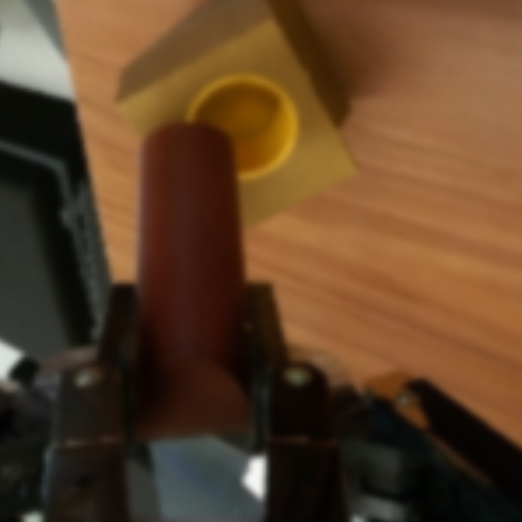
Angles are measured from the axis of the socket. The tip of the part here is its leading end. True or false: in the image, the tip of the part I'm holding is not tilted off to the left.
True
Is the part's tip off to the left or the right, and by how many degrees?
The right, 4.1°
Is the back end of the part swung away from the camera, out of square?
Yes
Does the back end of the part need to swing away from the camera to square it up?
No
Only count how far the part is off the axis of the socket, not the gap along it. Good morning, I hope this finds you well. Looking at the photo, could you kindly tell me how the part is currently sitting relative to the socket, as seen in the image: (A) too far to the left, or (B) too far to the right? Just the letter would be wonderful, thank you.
A
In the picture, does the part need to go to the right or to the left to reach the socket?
It needs to go to the right.
